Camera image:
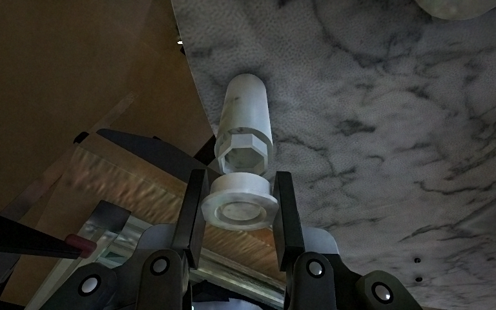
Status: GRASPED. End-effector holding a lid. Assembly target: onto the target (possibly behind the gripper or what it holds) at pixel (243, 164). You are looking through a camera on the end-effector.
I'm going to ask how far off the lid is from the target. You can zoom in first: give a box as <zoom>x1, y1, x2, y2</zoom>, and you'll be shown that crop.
<zoom>190, 120, 310, 240</zoom>
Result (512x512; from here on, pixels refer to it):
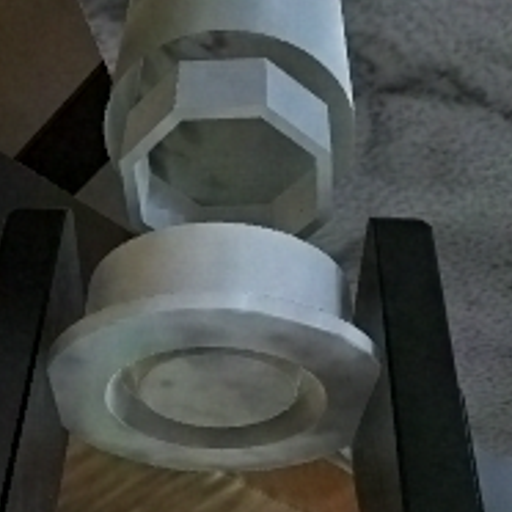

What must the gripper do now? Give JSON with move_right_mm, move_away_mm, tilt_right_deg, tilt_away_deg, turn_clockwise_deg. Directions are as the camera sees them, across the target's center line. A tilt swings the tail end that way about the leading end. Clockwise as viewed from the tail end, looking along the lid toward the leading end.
{"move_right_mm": 0.3, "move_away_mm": -12.3, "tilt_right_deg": -1, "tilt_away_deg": -11, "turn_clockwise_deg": 0}
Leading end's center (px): [220, 298]
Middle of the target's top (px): [228, 190]
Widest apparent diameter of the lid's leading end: 261 px
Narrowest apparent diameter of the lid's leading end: 142 px
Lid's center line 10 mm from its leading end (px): [217, 382]
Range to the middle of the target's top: 10.2 cm
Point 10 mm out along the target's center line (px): [225, 258]
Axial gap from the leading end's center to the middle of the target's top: 3.6 mm
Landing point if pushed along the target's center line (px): [221, 274]
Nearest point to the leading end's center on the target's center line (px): [227, 214]
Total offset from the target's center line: 12.3 mm
